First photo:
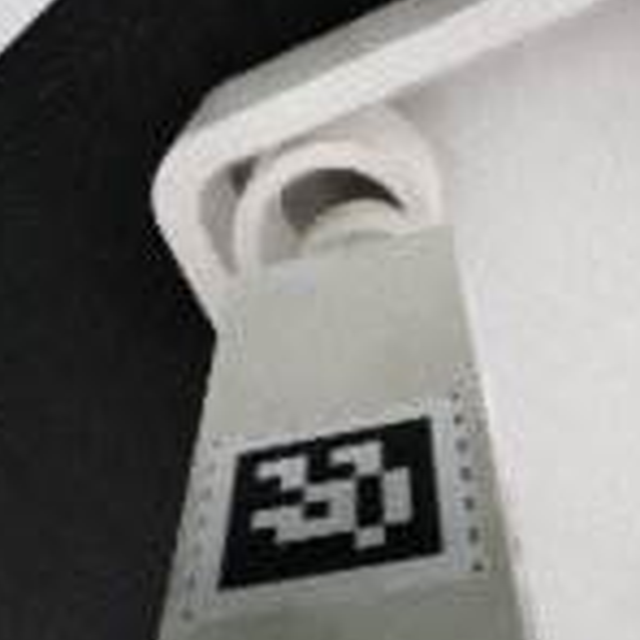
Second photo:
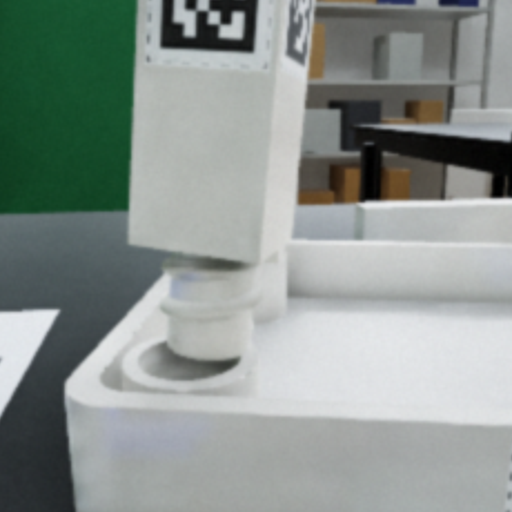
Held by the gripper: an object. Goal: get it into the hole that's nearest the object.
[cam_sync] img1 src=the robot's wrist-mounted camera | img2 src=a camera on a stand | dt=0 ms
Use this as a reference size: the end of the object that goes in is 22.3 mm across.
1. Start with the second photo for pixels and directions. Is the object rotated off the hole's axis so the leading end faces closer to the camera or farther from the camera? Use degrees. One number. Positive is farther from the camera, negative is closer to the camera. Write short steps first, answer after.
If it were straight, the object would be seen about 67° from end-on
It's seen about 68° from end-on
Its back end leans 68 - 67 = 1° farther from the camera, so its leading end points closer to the camera
So: -1
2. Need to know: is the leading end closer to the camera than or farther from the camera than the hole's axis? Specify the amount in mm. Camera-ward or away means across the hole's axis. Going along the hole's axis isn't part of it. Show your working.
The second photo: leading end at [208, 345], hole at [190, 356]
The first photo: leading end at [363, 257], hole at [334, 241]
Let g be the gap along the axis, d the offset away from the second photo's camera, and s the offset to the right in the second photo
s ≈ 4.4 mm
In the second photo it looks 2.4 mm out along the axis: 0.91 g + 0.41 d - 0.01 s = 2.4
In the first photo it looks 1.4 mm out along the axis: 0.39 g - 0.69 d + 0.61 s = 1.4
Solving: g = 1.5 mm, d = 2.7 mm
So: 2.7 mm farther
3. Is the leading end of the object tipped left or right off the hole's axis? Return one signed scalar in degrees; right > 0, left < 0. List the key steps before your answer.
Leading end at [208, 345]
50 mm back along its center line: [223, 137]
If it were straight, that would be at [202, 137]
The difference has a component of 21.0 px right
At about 4.46 px/mm, that's 21.0 / 4.46 = 4.7 mm
Its back end leans asin(4.7 / 50) = 5° that way, so its leading end points left
So: -5
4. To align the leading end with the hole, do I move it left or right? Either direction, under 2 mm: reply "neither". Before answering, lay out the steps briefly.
Leading end at [208, 345], hole at [190, 356]
Gap along the axis ≈ 1.4 mm
Pushed straight in, it lands at [208, 351]
Its miss has a component of 18.4 px right
Scale that way ≈ 4.17 px/mm
Offset = 18.4 / 4.17 = 4.4 mm
So: left
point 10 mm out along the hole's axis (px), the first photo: [328, 267]
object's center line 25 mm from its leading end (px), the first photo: [365, 340]
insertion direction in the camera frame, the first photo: [0.16, -0.51, 0.85]
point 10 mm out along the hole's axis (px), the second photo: [188, 317]
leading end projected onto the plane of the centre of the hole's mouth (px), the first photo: [364, 253]
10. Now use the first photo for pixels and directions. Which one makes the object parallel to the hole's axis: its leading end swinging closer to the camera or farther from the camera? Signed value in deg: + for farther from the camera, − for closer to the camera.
3
